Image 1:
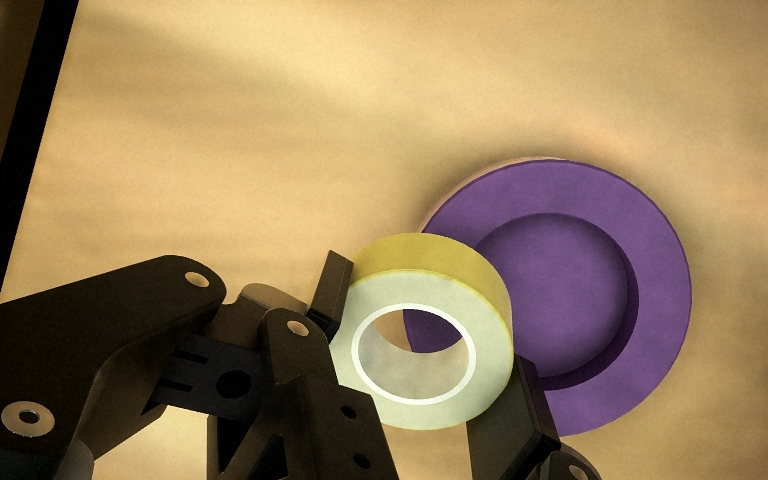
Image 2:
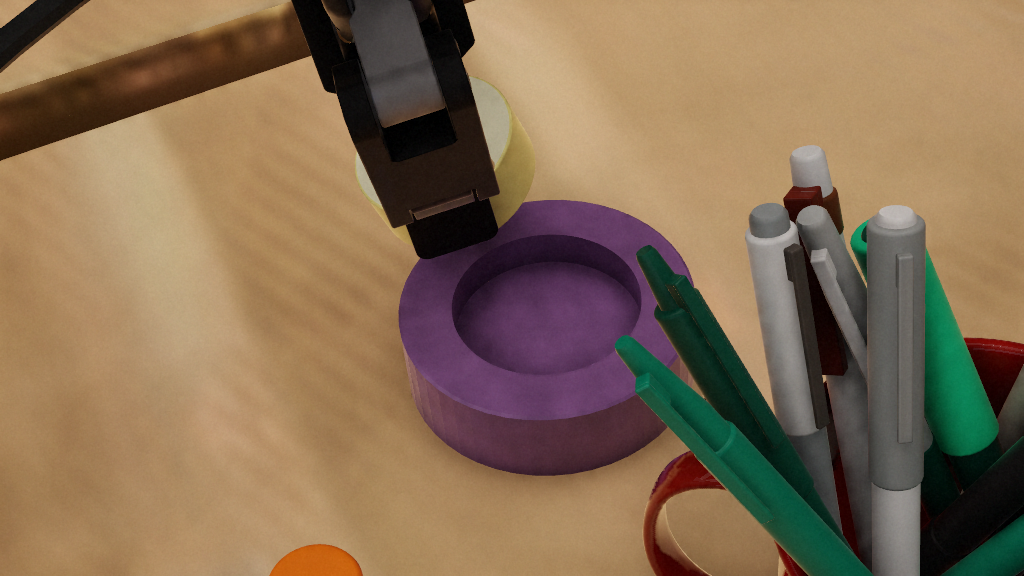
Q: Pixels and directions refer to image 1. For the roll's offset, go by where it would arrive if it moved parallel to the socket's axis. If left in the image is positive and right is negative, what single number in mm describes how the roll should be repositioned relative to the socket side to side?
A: -34.7 mm
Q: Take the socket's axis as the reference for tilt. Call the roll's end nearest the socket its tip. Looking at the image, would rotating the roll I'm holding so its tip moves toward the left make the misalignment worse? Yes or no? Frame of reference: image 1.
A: No
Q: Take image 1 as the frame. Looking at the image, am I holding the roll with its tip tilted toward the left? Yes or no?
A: No
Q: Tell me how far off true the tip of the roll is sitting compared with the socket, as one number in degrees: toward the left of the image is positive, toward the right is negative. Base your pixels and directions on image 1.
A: -5°
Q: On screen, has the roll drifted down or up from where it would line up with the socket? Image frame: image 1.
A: Up
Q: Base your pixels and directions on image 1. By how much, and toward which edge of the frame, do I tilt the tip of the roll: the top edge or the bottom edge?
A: 19° toward the bottom edge
